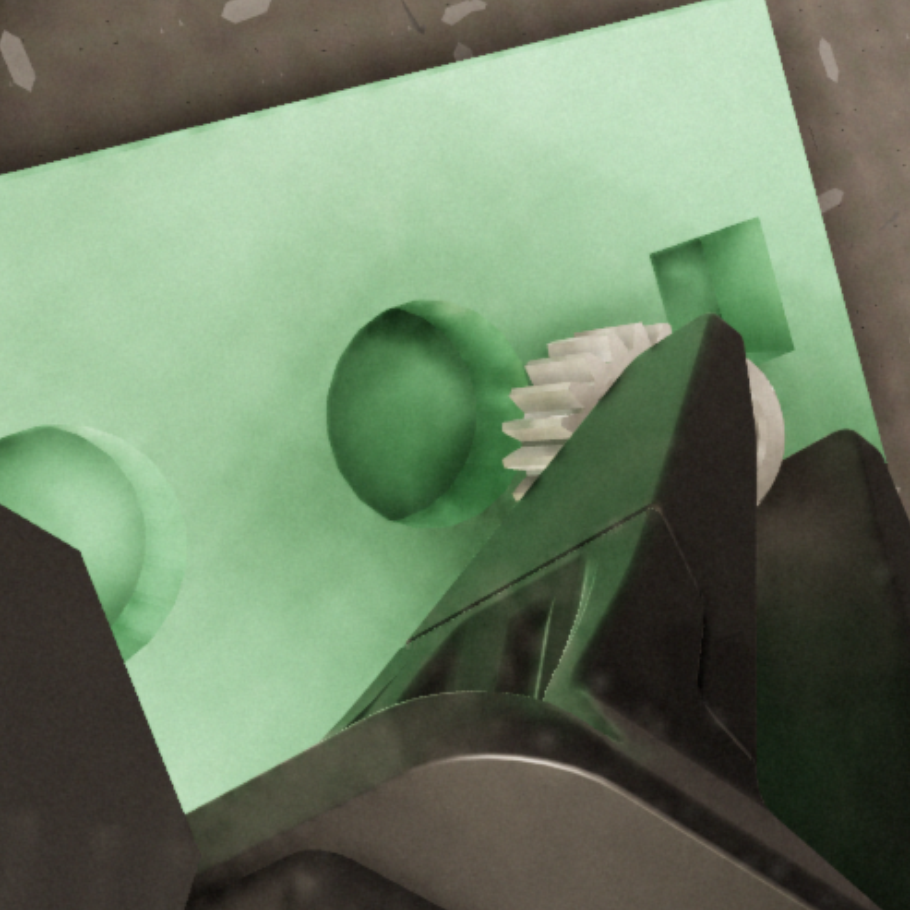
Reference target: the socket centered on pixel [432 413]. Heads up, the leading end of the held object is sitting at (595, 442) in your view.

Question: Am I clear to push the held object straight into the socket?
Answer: No. Tilt the held object's back end 3 degrees toward the bottom of the picture and 3 degrees nearer to the camera, pivoting on its leading end. Shift the held object 2.8 mm toward the top of the picture and 14.0 mm nearer to the camera. Then guide it straight in.
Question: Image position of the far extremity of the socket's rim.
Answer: (531, 414)
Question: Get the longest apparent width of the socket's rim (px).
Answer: 228 px
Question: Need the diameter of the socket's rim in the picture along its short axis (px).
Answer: 204 px
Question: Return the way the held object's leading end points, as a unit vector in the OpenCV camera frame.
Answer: [-0.59, 0.09, 0.80]
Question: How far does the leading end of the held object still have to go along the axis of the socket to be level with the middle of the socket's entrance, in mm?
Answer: 9.2 mm
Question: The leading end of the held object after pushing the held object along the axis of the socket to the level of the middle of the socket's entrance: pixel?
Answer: (549, 441)
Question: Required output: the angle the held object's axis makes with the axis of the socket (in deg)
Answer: 4 degrees
